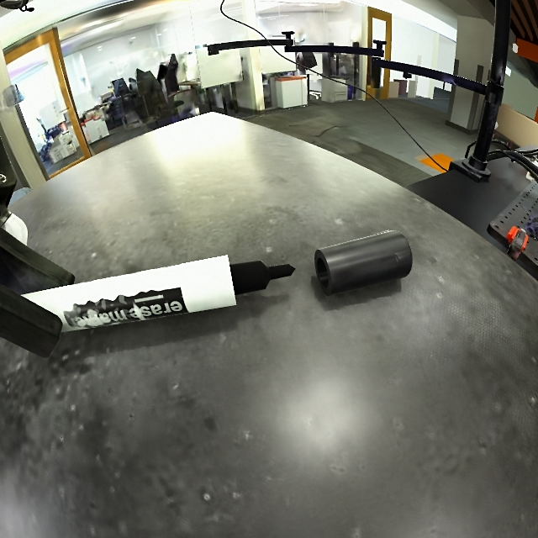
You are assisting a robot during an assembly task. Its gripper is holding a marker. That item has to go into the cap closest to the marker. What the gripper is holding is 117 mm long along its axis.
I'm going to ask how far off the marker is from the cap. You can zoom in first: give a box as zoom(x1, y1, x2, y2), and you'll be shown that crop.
zoom(200, 180, 360, 340)
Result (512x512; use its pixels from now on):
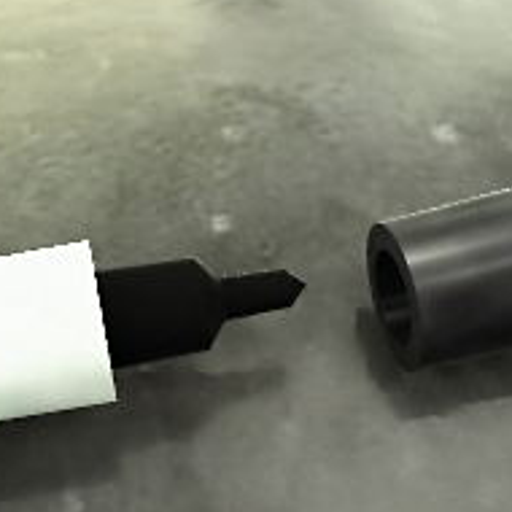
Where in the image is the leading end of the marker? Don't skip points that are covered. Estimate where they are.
[306, 284]
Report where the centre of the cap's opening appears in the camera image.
[393, 298]
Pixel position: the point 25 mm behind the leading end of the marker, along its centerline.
[62, 328]
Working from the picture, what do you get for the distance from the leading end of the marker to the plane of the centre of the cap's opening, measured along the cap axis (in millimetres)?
9.0 mm
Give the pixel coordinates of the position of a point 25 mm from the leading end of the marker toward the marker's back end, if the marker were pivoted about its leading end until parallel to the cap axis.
[65, 339]
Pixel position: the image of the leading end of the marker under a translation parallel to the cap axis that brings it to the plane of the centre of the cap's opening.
[388, 265]
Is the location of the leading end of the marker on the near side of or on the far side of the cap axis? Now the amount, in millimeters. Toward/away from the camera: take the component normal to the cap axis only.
near side, 1.0 mm
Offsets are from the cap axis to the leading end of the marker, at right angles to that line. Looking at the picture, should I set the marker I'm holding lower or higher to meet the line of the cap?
lower
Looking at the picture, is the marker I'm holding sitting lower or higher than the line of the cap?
higher
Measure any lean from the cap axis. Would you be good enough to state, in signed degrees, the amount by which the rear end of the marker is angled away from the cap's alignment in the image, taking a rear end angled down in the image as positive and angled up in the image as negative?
-3°
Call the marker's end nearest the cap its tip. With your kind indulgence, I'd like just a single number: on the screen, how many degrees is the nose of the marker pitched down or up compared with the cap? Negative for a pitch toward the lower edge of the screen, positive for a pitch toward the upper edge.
-3°
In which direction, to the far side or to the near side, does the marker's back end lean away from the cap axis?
near side
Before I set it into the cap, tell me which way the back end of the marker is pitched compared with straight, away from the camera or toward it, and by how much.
Toward the camera by 3°
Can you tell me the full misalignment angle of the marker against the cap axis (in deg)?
4 deg
